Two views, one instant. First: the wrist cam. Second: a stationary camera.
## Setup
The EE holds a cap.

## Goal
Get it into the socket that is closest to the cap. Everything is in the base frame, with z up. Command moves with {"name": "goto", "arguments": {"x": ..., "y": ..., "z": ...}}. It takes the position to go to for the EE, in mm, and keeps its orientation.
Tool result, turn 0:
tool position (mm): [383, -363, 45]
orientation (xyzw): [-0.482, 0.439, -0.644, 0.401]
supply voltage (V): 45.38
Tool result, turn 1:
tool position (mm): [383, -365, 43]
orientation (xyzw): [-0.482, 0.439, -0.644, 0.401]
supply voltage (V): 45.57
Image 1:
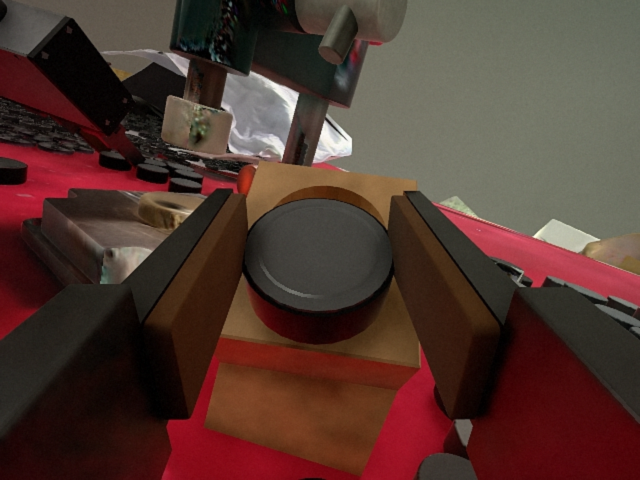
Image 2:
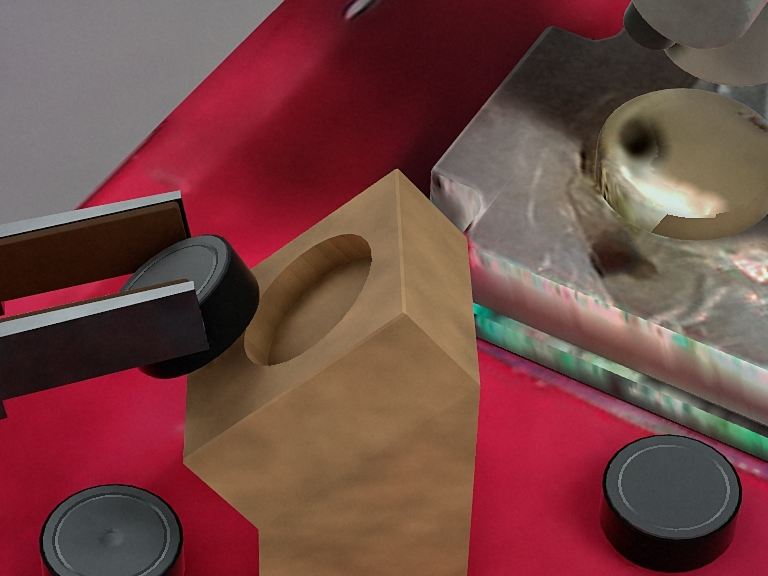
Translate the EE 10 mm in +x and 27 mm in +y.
{"name": "goto", "arguments": {"x": 393, "y": -338, "z": 43}}
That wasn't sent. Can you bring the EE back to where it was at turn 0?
{"name": "goto", "arguments": {"x": 383, "y": -363, "z": 45}}
